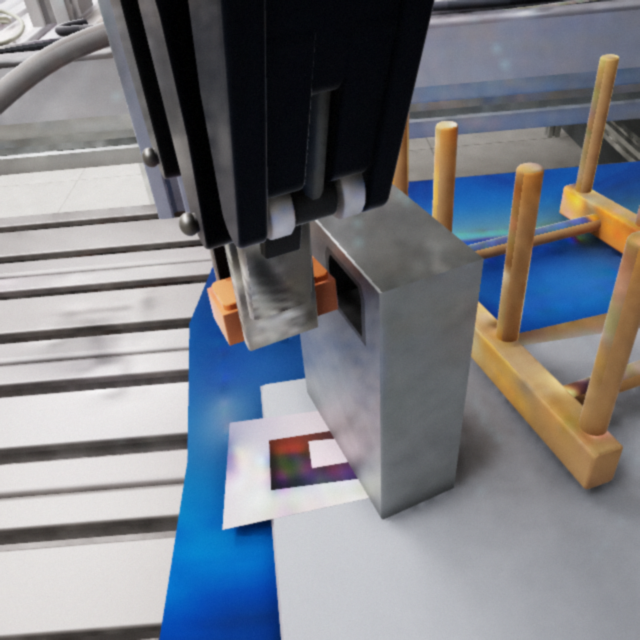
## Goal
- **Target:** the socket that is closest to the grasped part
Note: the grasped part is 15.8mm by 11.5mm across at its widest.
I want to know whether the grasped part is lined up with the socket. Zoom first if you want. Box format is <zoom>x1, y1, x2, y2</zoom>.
<zoom>130, 140, 370, 380</zoom>
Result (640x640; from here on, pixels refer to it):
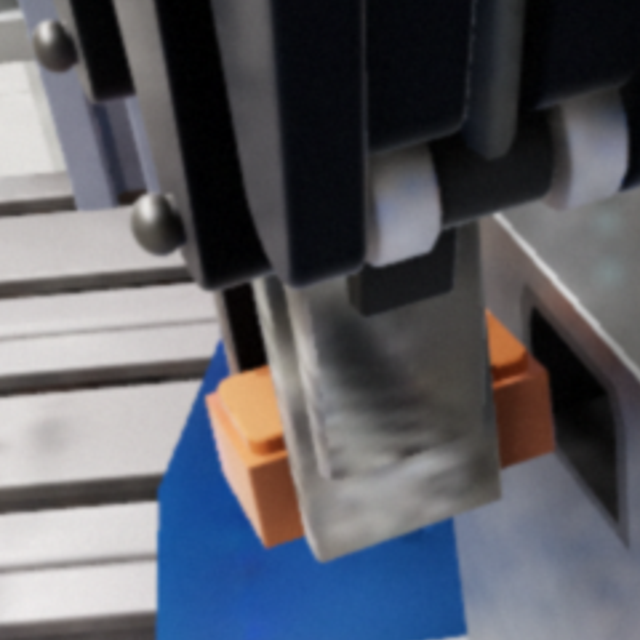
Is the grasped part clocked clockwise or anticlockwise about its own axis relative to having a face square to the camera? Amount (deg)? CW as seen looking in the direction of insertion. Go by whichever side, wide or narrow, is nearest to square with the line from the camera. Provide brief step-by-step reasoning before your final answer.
Across its leading end, its midline runs from [515, 323] to [525, 416]
Square to the camera, that would run from [503, 318] to [536, 422]
So it's rolled about 32° clockwise
So: 32 degrees clockwise
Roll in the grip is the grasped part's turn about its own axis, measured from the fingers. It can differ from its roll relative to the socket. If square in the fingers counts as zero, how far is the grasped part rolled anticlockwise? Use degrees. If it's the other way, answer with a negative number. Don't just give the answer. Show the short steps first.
Across its leading end, its midline runs from [515, 323] to [525, 416]
Square in the fingers, that would run from [517, 325] to [523, 413]
So it's rolled about 6° anticlockwise
So: +6
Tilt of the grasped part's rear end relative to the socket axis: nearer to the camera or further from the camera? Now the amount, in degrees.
1 degree nearer
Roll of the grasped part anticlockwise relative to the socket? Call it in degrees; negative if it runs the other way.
+6
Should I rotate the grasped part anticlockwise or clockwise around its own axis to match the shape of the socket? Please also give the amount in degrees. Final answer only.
6 degrees clockwise
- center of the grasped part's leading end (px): [520, 370]
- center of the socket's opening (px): [572, 410]
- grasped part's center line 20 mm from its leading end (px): [343, 427]
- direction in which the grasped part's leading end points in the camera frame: [0.91, -0.31, 0.29]
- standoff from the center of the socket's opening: 4.1 mm
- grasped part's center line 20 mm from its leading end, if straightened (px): [342, 427]
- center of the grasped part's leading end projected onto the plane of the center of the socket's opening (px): [555, 359]
